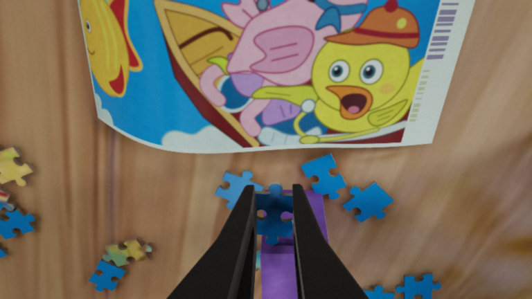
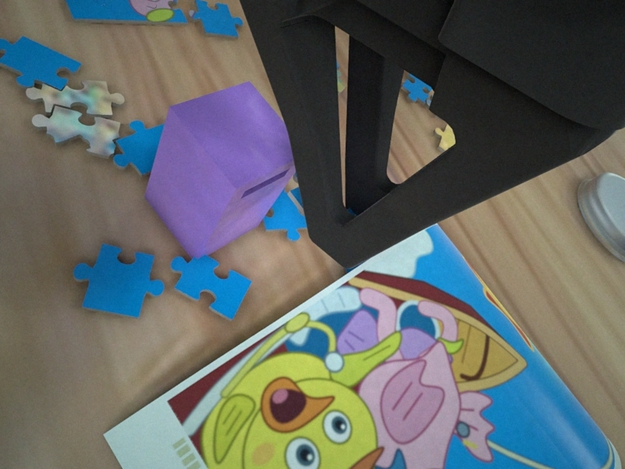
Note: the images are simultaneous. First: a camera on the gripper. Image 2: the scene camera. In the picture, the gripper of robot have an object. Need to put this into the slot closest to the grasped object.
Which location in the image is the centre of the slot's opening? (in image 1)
(295, 242)
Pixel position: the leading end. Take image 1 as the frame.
(271, 243)
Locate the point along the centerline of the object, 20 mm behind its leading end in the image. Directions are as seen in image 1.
(274, 204)
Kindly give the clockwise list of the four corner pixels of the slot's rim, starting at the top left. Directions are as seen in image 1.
(274, 238), (316, 239), (316, 245), (274, 245)
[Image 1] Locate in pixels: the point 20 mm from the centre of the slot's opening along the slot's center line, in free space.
(296, 203)
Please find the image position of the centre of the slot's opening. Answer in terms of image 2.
(265, 183)
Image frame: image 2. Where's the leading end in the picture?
(297, 170)
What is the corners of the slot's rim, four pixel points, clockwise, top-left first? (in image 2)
(245, 191), (289, 168), (284, 176), (240, 199)
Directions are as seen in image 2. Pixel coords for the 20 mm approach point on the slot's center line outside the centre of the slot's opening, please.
(310, 238)
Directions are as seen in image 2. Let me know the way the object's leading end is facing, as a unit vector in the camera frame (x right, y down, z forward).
[-0.59, -0.79, 0.17]
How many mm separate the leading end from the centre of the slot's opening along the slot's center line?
2.0 mm
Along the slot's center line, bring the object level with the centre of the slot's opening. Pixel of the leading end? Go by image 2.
(293, 165)
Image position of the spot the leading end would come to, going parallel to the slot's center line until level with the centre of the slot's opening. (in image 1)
(271, 247)
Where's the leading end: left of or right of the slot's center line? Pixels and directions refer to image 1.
left
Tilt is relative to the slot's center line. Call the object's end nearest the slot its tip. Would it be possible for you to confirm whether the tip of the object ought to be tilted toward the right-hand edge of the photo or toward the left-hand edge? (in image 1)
It ought to be tilted toward the right-hand edge.
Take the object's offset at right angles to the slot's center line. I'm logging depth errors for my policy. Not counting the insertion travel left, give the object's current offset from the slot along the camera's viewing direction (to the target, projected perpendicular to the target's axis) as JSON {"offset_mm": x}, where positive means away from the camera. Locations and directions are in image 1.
{"offset_mm": -2.9}
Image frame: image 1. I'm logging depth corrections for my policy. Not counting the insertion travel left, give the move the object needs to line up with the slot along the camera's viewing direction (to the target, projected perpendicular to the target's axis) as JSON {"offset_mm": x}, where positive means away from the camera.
{"offset_mm": 2.9}
